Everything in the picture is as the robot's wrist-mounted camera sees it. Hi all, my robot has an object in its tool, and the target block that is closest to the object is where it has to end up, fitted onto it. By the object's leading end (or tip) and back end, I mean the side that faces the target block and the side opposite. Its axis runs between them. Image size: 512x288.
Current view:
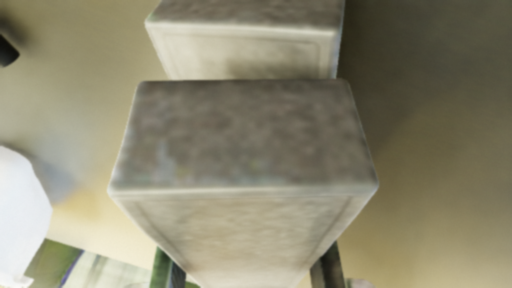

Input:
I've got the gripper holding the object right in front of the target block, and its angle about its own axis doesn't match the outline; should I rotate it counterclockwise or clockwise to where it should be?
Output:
Rotate it 7° counterclockwise.

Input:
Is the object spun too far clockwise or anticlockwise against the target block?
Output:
clockwise

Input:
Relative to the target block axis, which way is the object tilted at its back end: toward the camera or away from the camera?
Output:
toward

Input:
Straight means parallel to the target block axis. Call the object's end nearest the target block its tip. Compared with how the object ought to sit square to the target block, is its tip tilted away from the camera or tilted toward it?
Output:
Away from the camera

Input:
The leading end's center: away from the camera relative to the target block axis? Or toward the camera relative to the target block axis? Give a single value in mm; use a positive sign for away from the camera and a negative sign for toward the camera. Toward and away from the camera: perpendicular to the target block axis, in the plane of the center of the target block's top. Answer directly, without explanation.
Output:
+7

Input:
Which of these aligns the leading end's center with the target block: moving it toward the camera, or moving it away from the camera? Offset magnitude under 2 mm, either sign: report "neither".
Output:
toward

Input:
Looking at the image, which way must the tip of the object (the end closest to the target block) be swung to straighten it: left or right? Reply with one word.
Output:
right

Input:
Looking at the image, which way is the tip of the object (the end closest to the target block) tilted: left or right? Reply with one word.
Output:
left

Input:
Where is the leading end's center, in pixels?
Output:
(247, 190)

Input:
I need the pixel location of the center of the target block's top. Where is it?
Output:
(258, 163)

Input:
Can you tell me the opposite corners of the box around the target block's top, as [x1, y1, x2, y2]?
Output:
[138, 18, 345, 227]

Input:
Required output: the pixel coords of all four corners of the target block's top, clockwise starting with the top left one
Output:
(138, 18), (345, 28), (311, 227), (228, 210)

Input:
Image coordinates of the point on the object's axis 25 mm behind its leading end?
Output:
(247, 253)

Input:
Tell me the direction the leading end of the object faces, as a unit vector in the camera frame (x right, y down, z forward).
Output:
[-0.03, -0.83, 0.56]

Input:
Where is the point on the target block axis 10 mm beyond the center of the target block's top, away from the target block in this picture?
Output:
(252, 184)

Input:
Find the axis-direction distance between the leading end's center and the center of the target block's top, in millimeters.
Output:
10 mm

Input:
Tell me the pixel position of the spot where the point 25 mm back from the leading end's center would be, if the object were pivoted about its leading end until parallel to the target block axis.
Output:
(230, 251)

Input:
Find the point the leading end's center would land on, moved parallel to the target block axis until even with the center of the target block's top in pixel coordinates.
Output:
(252, 170)
